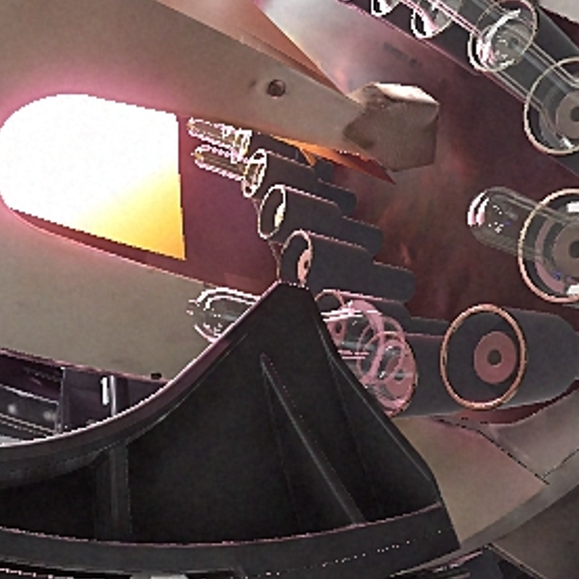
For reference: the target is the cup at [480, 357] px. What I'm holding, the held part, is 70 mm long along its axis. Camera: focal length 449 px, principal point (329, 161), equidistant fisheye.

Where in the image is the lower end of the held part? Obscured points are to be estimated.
(379, 350)

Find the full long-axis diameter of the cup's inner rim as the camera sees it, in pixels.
92 px

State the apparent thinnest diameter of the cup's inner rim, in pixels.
75 px

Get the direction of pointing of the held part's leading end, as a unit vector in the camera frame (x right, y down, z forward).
[0.79, 0.38, 0.48]

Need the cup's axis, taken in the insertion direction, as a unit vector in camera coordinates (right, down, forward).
[0.81, 0.31, 0.49]

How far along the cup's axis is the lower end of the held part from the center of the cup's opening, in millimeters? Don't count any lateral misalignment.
29 mm

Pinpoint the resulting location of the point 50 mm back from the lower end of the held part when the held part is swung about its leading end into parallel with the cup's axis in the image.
(248, 335)

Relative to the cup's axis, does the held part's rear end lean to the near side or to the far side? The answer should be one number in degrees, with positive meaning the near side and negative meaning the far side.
1

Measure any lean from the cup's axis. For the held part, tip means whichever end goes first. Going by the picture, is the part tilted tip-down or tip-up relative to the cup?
tip-down

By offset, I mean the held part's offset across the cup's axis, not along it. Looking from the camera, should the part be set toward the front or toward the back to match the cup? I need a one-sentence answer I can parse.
It should be set toward the front.

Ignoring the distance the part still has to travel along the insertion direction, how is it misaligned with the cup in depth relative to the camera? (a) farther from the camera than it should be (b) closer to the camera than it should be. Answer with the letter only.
a

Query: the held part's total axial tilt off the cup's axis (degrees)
4°
